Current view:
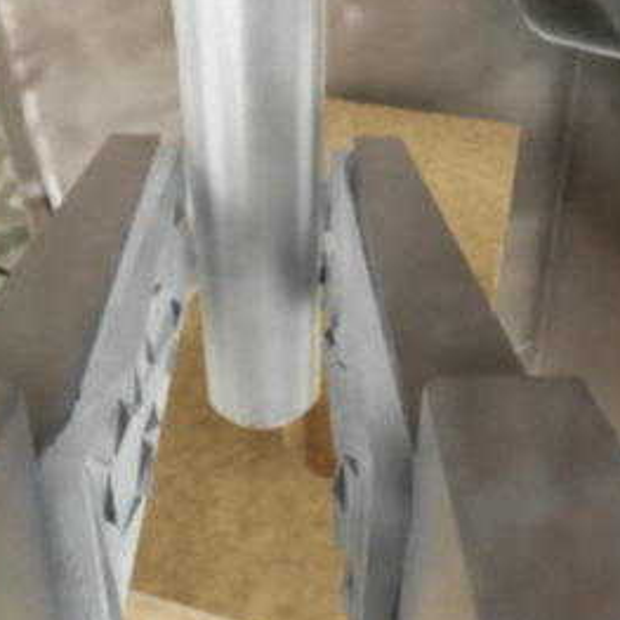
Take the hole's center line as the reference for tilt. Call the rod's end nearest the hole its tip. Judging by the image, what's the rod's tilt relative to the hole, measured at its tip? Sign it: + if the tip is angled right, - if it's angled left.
2°
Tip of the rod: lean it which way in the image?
Left
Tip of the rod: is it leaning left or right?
Right.
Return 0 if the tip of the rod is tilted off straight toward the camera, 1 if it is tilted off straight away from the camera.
0
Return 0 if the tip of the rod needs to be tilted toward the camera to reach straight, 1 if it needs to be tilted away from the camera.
1
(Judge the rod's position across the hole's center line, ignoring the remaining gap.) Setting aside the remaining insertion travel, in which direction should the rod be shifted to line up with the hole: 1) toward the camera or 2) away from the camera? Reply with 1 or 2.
2
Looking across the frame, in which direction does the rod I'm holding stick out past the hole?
To the left.
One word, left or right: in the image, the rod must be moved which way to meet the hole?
right
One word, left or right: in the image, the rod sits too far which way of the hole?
left
